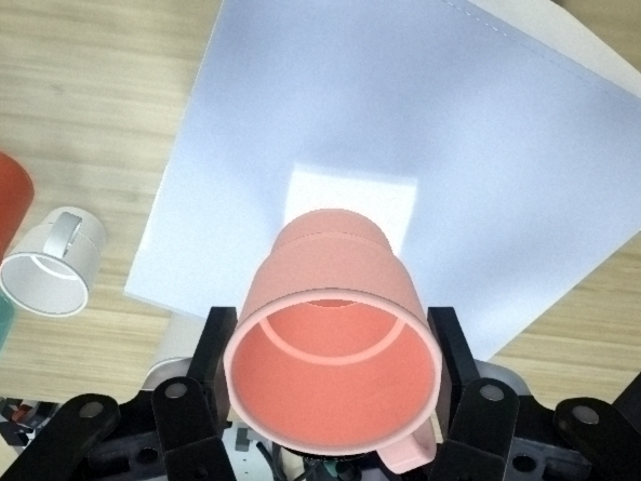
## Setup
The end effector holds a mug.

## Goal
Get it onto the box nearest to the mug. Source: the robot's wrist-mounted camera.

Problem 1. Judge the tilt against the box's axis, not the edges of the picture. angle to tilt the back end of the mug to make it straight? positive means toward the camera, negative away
-9.7°
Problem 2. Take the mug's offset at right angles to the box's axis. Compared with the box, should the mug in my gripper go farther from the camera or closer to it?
It should go closer to the camera.
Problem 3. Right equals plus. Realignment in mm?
20.5 mm
